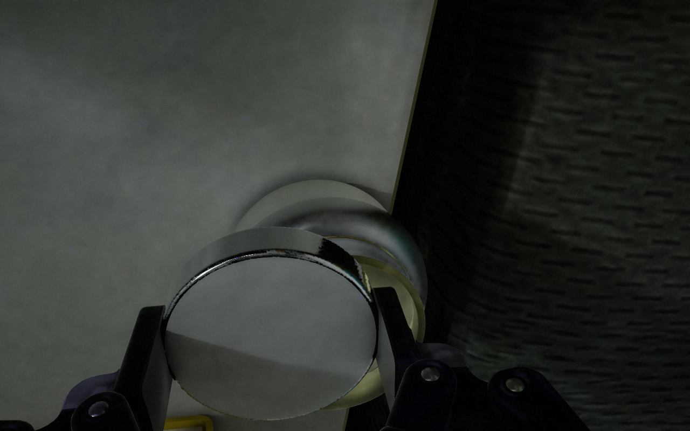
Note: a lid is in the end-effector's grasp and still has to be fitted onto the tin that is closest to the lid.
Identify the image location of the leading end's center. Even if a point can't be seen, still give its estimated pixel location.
(272, 315)

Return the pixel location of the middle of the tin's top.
(339, 338)

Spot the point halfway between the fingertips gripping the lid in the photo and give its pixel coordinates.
(272, 310)

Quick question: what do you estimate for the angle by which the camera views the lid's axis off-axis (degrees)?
38

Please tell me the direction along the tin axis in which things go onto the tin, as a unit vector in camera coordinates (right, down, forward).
[-0.19, -0.37, 0.91]

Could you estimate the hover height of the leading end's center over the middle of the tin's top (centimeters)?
0.56

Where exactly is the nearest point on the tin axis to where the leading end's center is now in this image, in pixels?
(342, 348)

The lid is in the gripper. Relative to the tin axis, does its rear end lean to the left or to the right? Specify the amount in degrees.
5° left

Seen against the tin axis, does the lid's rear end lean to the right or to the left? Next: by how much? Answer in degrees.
5° left

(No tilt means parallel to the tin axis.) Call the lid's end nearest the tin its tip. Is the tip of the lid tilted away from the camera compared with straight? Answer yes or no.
no

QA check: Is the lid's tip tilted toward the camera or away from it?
The tip is tilted 6° toward the camera.

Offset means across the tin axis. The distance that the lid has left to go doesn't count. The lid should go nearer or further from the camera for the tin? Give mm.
Further, 18.4 mm.

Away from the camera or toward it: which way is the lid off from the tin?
toward

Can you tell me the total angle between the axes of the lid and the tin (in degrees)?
8
